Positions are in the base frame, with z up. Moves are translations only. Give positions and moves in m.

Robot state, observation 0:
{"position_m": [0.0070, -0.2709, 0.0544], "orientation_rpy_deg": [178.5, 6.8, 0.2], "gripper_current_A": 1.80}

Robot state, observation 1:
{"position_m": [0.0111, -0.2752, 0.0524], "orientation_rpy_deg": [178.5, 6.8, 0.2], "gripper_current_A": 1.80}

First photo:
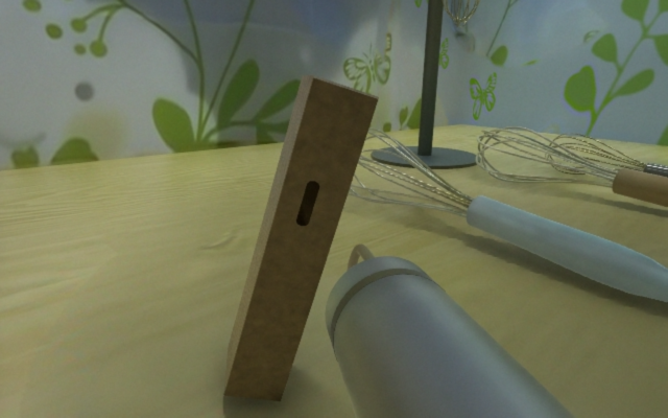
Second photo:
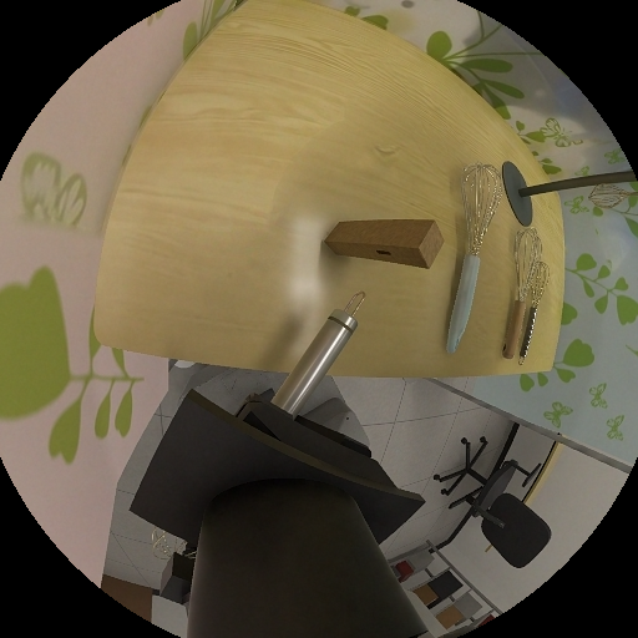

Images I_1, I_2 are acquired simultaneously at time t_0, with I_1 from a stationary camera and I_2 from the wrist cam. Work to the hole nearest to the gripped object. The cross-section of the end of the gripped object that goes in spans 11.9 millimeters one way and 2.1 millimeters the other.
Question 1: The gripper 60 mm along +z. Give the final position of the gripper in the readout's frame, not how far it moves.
[0.0111, -0.2752, 0.1124]
